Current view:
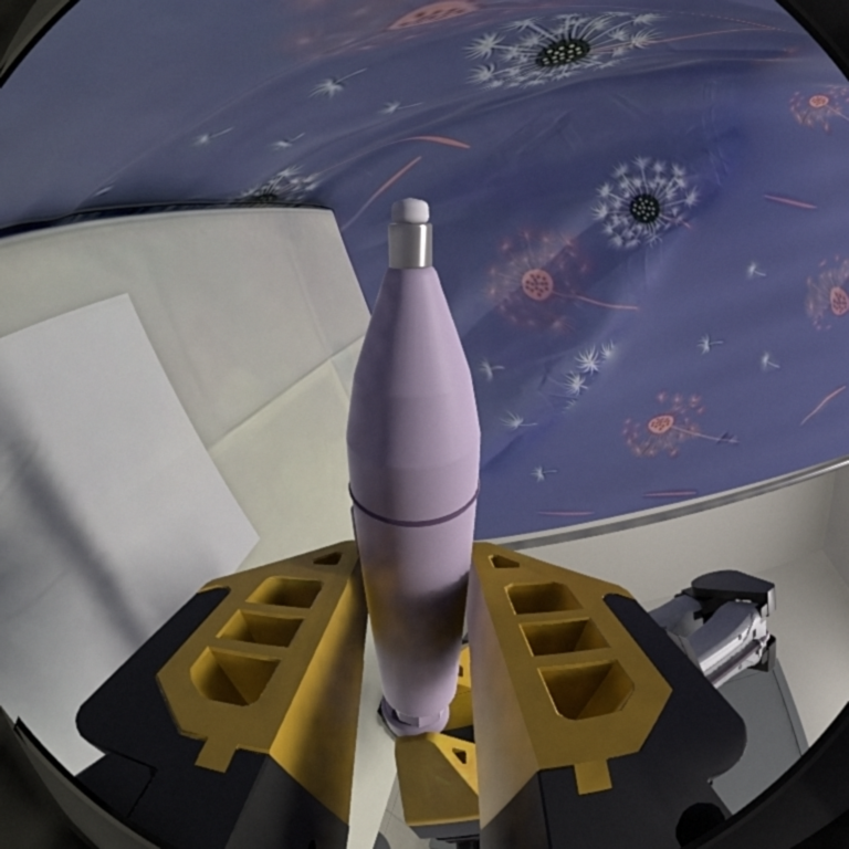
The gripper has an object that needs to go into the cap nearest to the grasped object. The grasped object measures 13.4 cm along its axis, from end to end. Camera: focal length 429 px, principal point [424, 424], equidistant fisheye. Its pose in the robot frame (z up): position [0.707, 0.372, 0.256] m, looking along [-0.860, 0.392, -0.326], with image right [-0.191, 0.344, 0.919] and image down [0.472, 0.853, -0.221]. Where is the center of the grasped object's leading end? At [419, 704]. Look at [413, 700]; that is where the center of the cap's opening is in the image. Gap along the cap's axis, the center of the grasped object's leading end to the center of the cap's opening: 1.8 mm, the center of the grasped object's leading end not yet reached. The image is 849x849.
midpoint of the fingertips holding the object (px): [415, 557]
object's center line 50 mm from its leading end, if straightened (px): [395, 614]
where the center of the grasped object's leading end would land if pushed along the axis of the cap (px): [420, 706]

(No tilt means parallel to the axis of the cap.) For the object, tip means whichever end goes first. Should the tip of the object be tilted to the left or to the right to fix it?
The tip should be tilted to the right.

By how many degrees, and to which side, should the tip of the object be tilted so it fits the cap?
5.3° to the right

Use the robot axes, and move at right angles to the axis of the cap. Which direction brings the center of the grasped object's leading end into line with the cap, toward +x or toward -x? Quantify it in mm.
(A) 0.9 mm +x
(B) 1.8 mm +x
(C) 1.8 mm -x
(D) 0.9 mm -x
C

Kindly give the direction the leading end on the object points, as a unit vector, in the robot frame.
[0.00, 0.94, -0.35]

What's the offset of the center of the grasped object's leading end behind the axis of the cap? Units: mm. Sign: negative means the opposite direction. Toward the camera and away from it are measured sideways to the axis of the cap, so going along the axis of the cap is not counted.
-2.8

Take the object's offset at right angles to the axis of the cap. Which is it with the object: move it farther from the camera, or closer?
Move it farther from the camera, 2.8 mm.

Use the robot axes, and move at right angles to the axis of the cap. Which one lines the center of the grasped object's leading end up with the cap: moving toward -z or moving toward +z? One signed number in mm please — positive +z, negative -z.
-2.6

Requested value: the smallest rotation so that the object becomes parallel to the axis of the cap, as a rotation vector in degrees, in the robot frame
[6, 0, 0]

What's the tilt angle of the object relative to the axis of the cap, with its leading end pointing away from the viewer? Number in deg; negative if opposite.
2.8

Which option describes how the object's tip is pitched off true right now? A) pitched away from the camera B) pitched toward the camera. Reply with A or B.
A

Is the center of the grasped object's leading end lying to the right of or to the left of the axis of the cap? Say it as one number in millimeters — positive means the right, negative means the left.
1.6
